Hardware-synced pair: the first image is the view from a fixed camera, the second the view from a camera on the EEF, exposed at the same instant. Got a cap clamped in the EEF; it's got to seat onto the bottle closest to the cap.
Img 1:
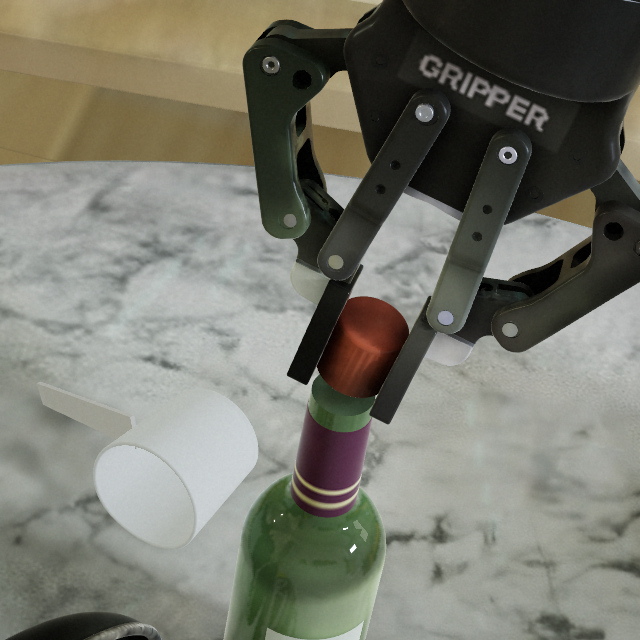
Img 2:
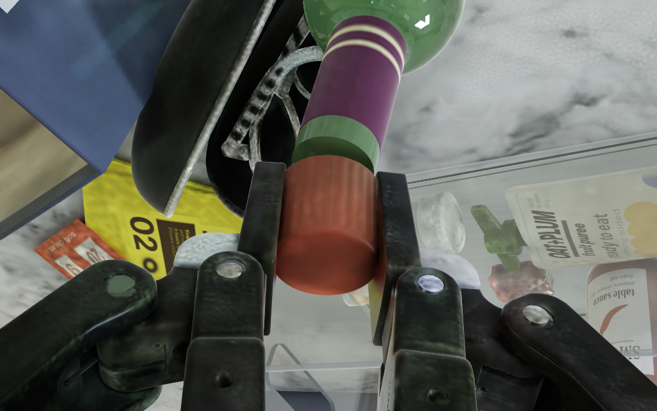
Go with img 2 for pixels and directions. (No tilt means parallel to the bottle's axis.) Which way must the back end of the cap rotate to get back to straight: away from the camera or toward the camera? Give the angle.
Away from the camera, 3°
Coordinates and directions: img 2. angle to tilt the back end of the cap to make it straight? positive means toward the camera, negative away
-3°
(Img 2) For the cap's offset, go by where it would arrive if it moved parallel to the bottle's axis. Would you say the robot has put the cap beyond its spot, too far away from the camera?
No
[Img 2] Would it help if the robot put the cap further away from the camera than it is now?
Yes
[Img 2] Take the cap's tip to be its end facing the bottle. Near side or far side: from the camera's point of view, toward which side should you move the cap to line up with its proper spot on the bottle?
Far side
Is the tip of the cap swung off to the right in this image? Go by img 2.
No.
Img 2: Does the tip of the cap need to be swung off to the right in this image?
Yes.
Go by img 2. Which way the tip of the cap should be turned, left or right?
It should be turned to the right.
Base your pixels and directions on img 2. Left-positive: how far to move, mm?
0.7 mm
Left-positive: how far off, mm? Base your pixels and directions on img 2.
-0.7 mm
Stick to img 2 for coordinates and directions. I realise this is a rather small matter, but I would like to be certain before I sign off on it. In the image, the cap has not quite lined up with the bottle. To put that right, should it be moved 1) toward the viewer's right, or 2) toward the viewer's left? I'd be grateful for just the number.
2
